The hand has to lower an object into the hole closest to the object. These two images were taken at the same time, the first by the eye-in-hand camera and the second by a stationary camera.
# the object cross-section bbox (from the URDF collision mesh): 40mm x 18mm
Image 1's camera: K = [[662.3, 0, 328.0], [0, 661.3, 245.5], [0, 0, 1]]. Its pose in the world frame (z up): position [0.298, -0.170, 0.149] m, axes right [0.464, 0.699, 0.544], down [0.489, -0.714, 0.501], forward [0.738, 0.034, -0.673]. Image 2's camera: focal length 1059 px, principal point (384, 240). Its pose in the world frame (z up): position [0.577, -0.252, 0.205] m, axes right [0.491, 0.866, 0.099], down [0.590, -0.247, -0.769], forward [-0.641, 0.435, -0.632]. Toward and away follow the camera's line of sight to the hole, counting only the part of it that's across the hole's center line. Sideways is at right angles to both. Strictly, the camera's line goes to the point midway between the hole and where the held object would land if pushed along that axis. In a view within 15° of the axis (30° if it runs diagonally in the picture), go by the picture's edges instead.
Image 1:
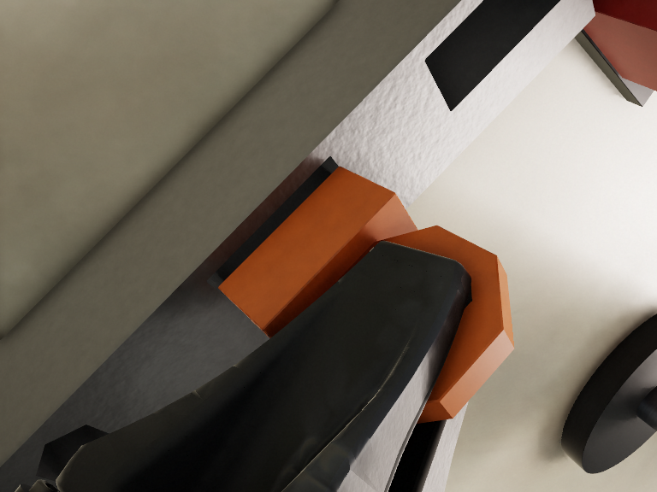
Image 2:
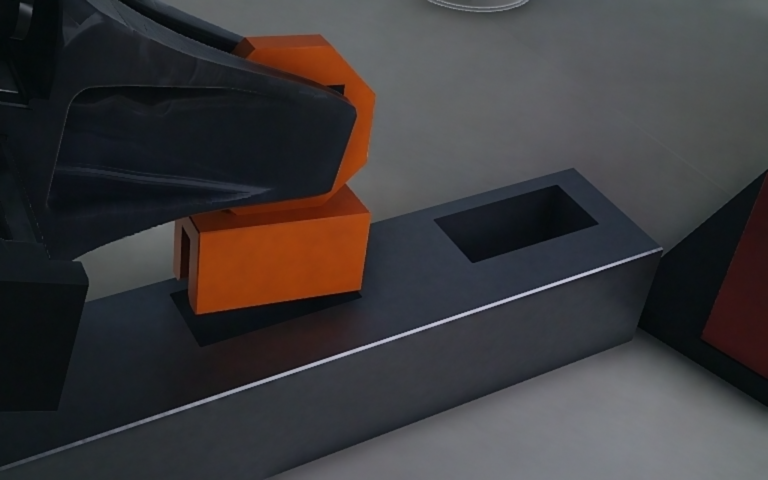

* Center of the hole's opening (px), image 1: (289, 238)
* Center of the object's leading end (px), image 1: (299, 248)
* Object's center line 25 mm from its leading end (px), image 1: (361, 291)
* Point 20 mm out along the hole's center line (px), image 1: (334, 282)
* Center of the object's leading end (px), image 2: (267, 281)
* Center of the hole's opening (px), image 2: (267, 295)
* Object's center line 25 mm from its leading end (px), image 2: (275, 187)
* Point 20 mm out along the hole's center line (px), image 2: (269, 230)
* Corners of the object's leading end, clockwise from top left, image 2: (172, 272), (331, 250), (361, 290), (195, 315)
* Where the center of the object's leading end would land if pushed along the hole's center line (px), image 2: (266, 295)
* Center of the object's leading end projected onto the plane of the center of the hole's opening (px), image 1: (289, 238)

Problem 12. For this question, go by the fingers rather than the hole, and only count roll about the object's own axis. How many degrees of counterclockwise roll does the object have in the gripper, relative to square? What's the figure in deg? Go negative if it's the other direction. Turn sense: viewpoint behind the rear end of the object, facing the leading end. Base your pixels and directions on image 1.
0

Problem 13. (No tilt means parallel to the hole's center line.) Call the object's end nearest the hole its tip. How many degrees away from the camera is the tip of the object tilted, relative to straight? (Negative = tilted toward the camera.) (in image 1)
7°

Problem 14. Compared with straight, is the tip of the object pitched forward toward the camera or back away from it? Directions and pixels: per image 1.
The tip is pitched back away from the camera.

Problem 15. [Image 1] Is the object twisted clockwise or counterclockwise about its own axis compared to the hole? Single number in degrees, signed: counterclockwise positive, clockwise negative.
-5
